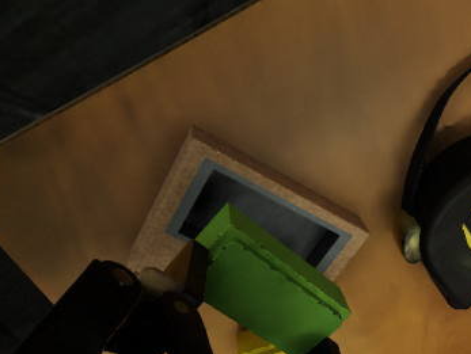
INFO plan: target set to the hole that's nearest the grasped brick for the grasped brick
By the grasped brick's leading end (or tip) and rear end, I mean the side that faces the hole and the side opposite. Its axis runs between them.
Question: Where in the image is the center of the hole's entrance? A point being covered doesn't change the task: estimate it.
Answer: [260, 234]
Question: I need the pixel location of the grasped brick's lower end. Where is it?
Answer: [262, 273]
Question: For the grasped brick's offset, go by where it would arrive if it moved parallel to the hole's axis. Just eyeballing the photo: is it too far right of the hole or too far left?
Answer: It's too far left.
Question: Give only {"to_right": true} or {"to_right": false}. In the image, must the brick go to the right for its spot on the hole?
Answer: {"to_right": true}
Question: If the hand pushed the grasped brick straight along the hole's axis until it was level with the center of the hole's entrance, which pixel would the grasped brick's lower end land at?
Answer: [257, 248]
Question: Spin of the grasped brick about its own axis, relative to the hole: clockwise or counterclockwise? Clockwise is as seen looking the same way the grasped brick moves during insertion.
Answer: clockwise
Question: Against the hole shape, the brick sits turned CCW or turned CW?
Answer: CW
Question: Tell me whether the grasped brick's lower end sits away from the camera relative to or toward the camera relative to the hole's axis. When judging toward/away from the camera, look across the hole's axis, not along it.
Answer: away
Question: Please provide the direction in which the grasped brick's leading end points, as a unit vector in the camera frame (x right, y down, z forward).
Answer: [-0.08, -0.55, 0.83]
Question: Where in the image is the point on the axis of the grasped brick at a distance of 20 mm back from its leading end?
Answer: [267, 300]
